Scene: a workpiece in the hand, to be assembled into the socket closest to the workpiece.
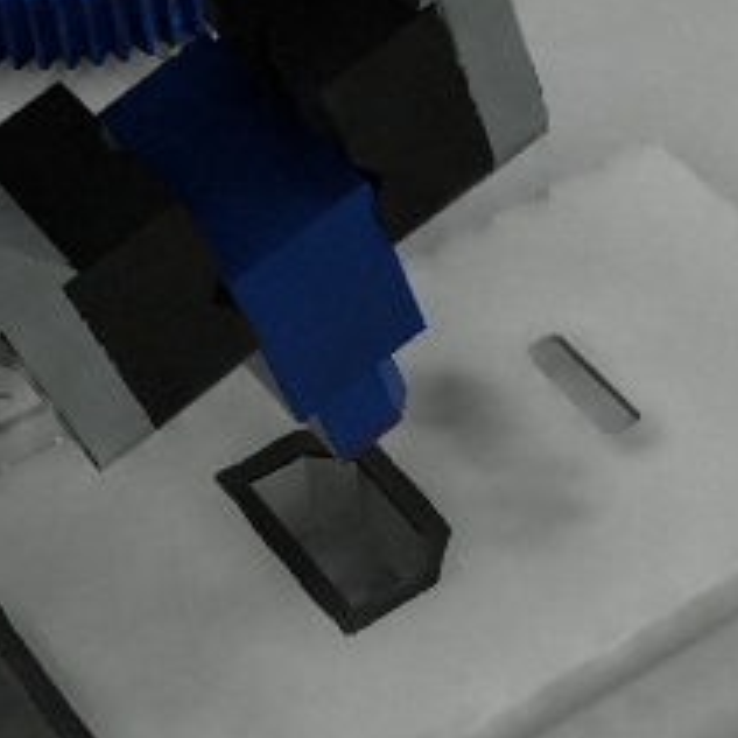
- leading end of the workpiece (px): x=325, y=375
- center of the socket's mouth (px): x=343, y=518
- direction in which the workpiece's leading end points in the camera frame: [0.29, 0.42, 0.86]
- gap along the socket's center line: 23.1 mm
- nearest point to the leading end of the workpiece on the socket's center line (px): x=325, y=339
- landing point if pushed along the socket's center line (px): x=343, y=551
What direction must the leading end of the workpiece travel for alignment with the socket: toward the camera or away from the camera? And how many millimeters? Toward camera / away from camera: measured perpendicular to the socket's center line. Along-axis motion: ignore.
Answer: 3.9 mm away
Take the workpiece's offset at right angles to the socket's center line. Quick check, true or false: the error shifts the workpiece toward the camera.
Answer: True
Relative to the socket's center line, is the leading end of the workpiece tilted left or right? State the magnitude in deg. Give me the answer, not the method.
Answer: 13° right
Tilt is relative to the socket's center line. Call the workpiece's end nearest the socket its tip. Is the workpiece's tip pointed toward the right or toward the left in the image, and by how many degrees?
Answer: Toward the right, 13°
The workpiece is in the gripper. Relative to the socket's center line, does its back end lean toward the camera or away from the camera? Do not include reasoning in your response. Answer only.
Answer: toward
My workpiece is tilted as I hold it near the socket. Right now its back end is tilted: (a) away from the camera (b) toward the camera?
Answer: b
